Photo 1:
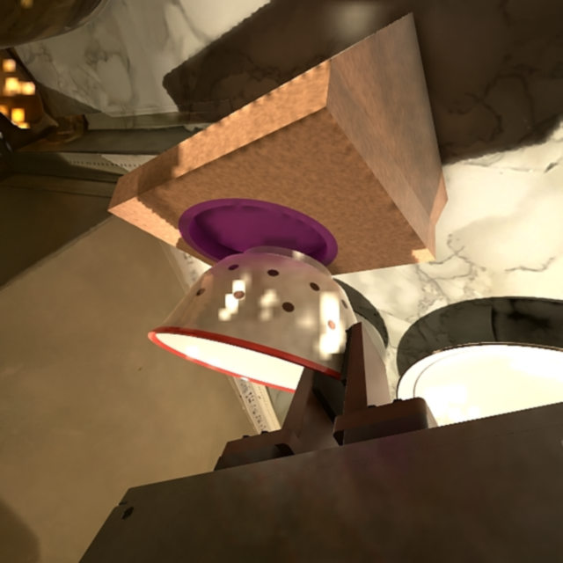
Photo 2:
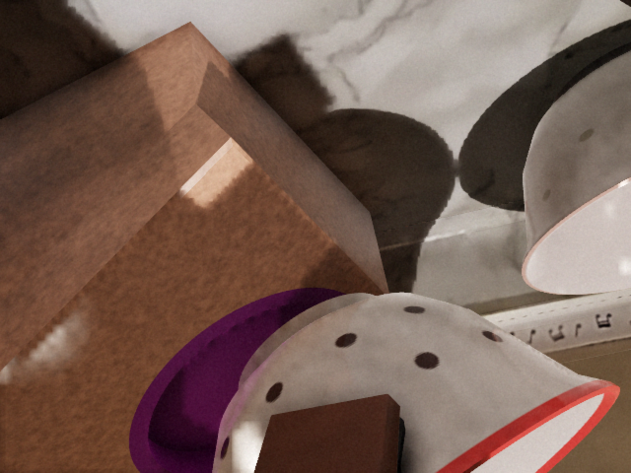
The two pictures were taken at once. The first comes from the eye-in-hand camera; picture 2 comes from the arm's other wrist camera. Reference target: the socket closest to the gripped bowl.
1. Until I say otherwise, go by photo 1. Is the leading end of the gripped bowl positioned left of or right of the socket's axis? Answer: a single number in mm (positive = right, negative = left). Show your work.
Leading end at (286, 270), socket at (258, 244)
Gap along the axis ≈ 6.3 mm
Pushed straight in, it lands at (288, 260)
Its miss has a component of 32.0 px right
Scale that way ≈ 1.76 px/mm
Offset = 32.0 / 1.76 = 18.2 mm
So: 18.2
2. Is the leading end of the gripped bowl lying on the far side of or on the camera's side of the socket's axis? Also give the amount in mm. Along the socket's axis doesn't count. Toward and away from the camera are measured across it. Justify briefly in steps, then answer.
Photo 1: leading end at (286, 270), socket at (258, 244)
Photo 2: leading end at (316, 354), socket at (263, 394)
Let g be the gap along the axis, d the offset away from photo 1's camera, and s the offset to the right in photo 1
s ≈ 18.2 mm
In photo 1 it looks 11.6 mm out along the axis: 0.9 g + 0.44 d - 0.02 s = 11.6
In photo 2 it looks 20.4 mm across the axis (right is positive): 0.92 d + 0.39 s = 20.4
Solving: g = 6.2 mm, d = 14.5 mm
So: 14.5 mm to the far side
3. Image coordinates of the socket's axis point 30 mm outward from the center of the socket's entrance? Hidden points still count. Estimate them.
(249, 296)
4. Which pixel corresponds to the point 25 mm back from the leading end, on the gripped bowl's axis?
(275, 309)
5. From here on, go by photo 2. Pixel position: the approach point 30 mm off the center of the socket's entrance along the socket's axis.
(310, 468)
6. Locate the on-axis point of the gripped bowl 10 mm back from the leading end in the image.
(332, 379)
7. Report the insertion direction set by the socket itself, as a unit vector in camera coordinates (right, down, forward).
[-0.53, -0.53, 0.66]
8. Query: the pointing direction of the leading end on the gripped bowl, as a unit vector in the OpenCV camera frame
[-0.50, -0.63, 0.59]
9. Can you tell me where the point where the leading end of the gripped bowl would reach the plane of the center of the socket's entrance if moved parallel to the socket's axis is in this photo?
(306, 341)
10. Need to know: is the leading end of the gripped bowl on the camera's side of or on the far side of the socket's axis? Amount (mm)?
9.6 mm to the camera's side
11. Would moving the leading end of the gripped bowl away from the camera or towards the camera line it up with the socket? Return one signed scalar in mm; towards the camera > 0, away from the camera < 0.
-9.6
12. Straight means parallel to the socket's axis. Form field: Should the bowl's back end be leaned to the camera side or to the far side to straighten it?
The back end should be leaned 6° to the camera side.
